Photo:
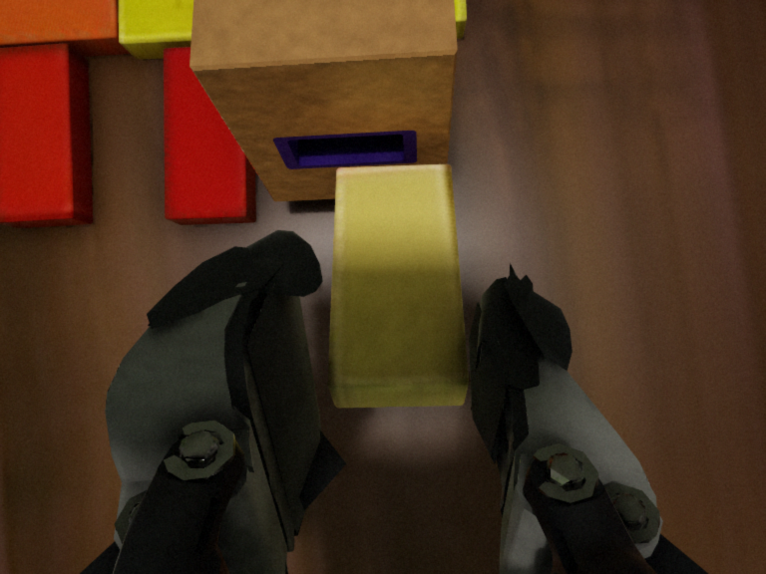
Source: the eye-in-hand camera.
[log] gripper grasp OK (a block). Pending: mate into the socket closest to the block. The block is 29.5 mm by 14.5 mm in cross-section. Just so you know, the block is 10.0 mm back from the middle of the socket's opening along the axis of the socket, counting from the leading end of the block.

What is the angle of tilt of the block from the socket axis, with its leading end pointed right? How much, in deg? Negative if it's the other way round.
1.2
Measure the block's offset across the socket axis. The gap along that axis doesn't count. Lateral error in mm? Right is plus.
12 mm
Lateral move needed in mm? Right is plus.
-12 mm
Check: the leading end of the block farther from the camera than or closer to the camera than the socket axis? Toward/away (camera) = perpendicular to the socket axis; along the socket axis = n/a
Closer
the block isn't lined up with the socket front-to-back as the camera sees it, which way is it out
forward, toward the camera
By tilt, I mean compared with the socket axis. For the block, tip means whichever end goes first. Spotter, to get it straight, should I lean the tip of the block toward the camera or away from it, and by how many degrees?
Toward the camera, 15.4°
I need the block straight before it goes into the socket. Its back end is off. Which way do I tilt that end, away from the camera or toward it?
Away from the camera.
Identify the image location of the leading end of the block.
(394, 182)
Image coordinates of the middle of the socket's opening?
(348, 150)
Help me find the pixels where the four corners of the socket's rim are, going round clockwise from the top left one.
(286, 140), (402, 134), (404, 160), (298, 166)
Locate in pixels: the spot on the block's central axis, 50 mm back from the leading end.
(397, 355)
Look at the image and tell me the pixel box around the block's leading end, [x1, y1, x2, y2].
[336, 162, 451, 200]
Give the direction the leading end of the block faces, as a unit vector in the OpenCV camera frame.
[-0.01, -0.87, 0.50]
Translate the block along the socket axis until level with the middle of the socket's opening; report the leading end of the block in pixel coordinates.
(393, 148)
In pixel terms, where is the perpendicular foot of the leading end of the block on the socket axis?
(348, 185)
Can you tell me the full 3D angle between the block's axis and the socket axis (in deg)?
15.4°
